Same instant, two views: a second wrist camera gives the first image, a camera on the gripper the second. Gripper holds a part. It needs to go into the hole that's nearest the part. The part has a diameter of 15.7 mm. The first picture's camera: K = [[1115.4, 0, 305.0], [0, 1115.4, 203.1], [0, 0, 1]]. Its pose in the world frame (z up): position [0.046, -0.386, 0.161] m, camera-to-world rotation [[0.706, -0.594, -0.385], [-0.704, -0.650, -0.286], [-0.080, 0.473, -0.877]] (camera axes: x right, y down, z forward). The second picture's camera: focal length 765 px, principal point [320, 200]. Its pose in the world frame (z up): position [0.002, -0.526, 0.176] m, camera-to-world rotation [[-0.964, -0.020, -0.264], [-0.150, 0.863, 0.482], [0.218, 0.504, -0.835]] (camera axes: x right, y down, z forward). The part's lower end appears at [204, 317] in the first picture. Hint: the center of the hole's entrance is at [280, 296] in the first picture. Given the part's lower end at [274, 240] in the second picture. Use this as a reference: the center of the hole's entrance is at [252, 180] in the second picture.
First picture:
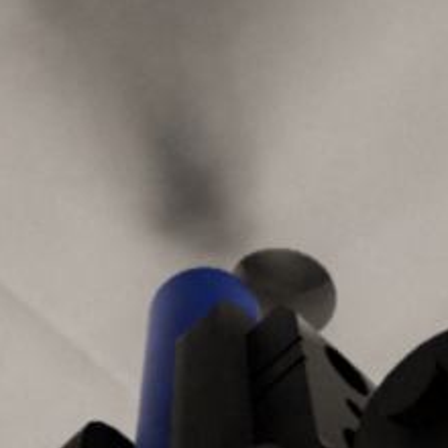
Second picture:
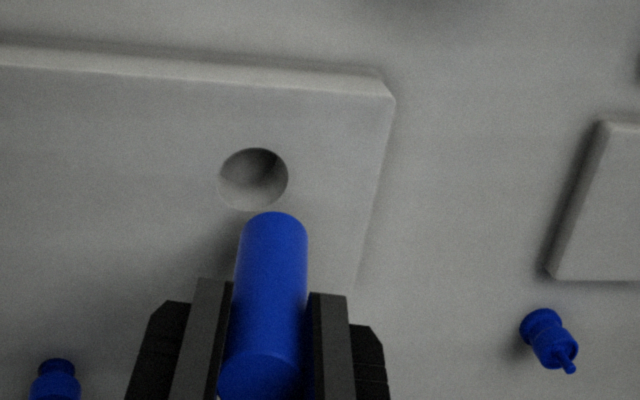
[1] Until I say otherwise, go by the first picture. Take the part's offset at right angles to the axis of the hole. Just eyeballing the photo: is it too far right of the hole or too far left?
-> It's too far left.

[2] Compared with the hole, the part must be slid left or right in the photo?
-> Right

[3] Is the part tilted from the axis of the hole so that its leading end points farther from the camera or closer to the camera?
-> Farther

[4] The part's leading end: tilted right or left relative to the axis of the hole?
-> Left

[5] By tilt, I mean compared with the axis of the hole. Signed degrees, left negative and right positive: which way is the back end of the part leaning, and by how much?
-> +7°

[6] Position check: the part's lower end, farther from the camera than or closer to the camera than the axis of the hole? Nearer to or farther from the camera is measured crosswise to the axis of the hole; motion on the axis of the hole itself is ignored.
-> Closer

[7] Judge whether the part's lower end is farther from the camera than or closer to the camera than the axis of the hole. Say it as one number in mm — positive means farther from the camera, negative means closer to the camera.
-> -1
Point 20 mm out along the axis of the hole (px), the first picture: [265, 377]
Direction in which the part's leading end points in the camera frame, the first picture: [-0.09, -0.34, 0.94]
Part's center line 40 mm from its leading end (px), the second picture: [263, 353]
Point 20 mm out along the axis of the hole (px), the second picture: [266, 225]
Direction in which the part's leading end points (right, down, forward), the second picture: [0.00, -0.48, 0.88]
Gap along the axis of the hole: 11 mm
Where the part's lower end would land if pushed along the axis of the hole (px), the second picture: [266, 214]
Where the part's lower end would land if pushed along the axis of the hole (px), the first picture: [216, 274]

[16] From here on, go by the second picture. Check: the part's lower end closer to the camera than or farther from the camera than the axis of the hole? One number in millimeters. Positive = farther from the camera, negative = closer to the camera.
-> 10

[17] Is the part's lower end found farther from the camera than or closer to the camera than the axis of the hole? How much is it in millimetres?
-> Farther, 10 mm

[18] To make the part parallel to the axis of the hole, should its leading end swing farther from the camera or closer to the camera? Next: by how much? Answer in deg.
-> Closer, 5°

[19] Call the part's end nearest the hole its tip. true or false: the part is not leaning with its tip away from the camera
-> false
